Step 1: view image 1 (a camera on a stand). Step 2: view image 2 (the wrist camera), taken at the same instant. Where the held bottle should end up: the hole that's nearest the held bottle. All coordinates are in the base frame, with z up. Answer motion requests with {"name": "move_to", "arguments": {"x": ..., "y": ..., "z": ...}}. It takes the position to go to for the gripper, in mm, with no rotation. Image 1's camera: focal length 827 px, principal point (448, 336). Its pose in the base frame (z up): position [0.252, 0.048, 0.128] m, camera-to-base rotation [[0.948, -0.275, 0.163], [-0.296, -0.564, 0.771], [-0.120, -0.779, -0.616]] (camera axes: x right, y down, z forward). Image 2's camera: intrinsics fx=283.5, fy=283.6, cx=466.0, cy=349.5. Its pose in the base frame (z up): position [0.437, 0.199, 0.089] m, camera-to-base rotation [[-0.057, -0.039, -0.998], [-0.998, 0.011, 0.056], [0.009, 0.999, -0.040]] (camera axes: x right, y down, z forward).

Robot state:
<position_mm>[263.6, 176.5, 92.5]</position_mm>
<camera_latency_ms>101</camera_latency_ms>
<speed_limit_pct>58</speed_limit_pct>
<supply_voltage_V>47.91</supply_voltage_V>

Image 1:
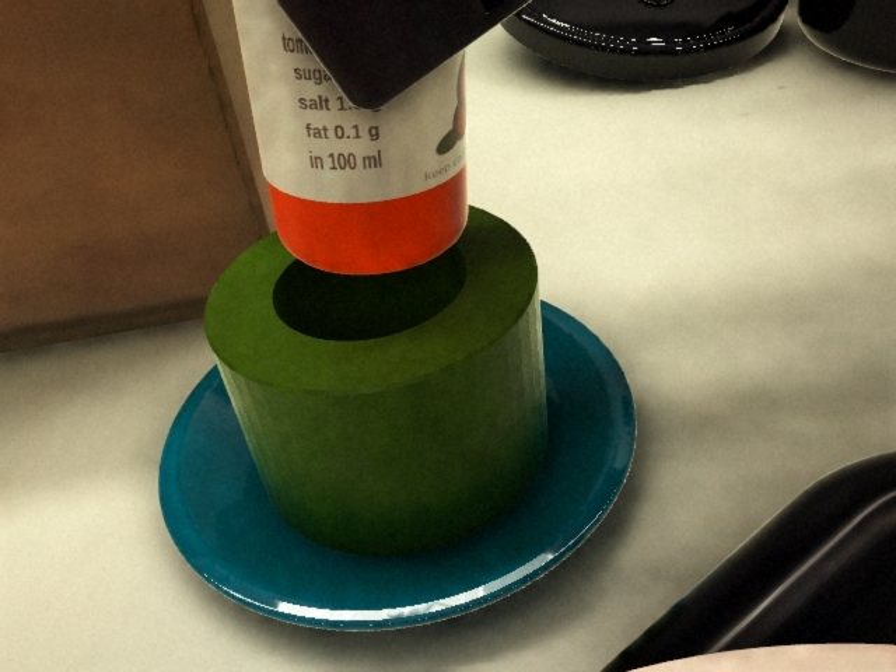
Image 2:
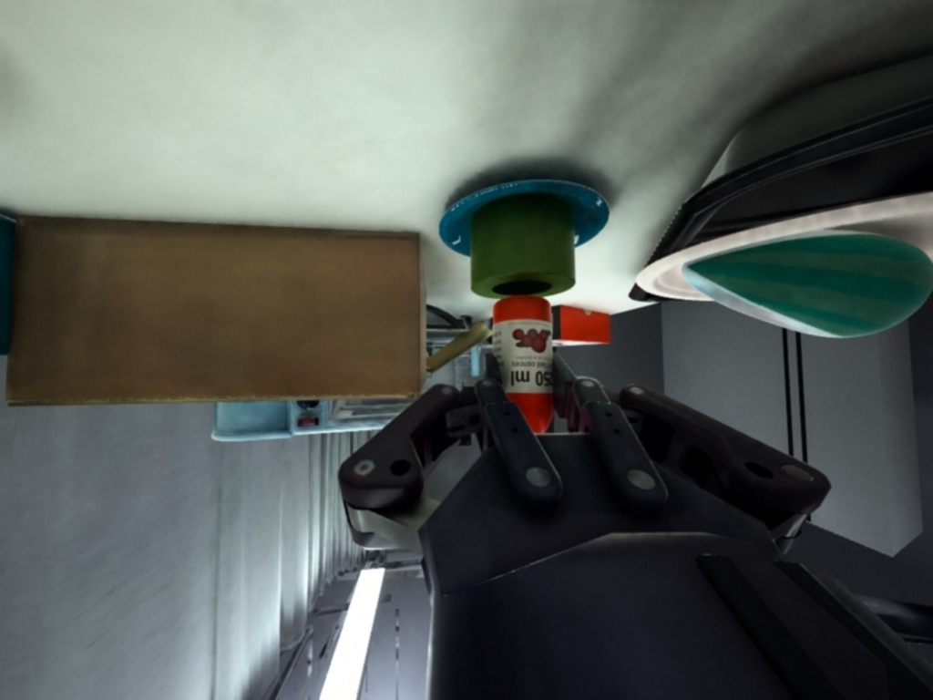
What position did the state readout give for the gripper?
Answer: [263.6, 176.5, 92.5]
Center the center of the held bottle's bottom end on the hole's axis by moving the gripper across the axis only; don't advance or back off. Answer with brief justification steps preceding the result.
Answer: Now at [263.6, 176.5, 92.5]
Move by [-2.4, -0.5, 0.0]
x: 263.6 - 2.4 = 261.2
y: 176.5 - 0.5 = 176.0
z: 92.5 + 0.0 = 92.5
Answer: {"name": "move_to", "arguments": {"x": 261.2, "y": 176.0, "z": 92.5}}
